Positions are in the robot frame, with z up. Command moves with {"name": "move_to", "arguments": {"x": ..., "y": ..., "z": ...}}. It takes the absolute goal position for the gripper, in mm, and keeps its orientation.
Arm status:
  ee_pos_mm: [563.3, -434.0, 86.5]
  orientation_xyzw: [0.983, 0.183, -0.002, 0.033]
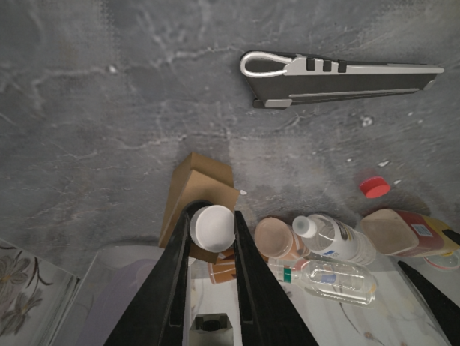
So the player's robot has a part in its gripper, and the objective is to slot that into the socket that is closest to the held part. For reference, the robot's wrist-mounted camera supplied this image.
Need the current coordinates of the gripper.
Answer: [563.3, -434.0, 86.5]

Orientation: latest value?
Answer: [0.983, 0.183, -0.002, 0.033]
